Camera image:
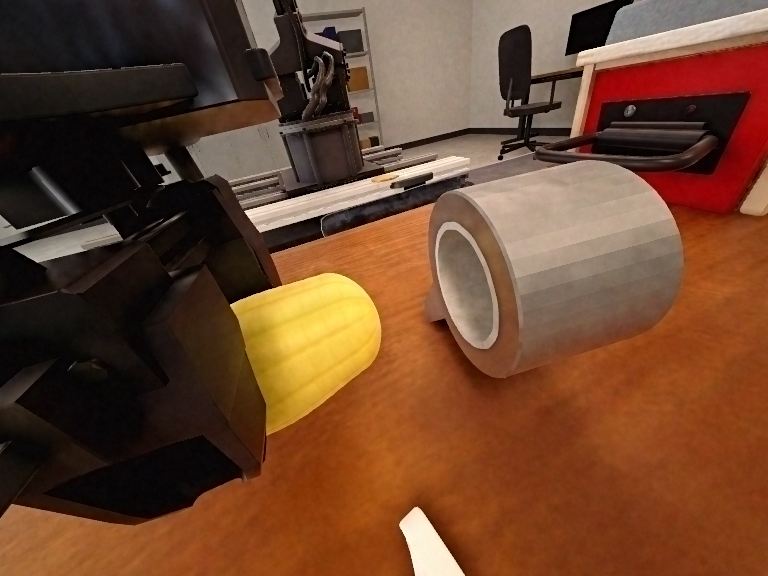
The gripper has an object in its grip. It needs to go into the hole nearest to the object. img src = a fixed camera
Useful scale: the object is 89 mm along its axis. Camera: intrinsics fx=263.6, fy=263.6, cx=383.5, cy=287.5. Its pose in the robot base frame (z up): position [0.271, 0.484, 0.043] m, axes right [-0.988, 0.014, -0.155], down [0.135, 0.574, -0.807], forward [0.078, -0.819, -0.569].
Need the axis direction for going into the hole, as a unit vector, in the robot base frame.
[-0.98, -0.21, 0.00]

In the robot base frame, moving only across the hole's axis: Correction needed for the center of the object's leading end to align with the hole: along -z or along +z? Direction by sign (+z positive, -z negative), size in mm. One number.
-0.7

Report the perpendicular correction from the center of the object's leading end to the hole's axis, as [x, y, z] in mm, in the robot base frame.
[0.1, -0.3, -0.7]

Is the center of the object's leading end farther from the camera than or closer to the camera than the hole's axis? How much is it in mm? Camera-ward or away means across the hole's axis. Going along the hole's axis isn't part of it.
0.7 mm closer

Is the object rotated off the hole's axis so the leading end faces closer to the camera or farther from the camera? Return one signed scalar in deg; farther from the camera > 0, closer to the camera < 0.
2

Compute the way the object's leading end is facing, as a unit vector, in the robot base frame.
[-0.93, -0.34, 0.12]

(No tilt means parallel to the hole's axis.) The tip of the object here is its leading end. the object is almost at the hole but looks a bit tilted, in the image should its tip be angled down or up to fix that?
its tip should be angled down.

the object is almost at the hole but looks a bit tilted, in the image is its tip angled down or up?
its tip is angled up.

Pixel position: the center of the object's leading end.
(375, 307)

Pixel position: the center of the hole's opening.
(460, 286)

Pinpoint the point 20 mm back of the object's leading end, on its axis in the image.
(309, 338)

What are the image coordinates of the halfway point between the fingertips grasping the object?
(249, 396)

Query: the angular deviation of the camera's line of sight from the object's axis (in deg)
85

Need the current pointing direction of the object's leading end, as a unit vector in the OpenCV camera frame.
[0.90, -0.42, 0.14]

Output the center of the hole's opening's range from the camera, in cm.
8.2 cm

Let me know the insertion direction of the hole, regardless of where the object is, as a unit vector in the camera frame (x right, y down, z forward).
[0.96, -0.25, 0.10]

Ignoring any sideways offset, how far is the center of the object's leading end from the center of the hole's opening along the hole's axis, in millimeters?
26.2 mm

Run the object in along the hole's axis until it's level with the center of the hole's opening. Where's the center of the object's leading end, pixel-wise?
(461, 284)

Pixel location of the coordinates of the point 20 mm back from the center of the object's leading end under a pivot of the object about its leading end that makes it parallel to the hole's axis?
(305, 326)
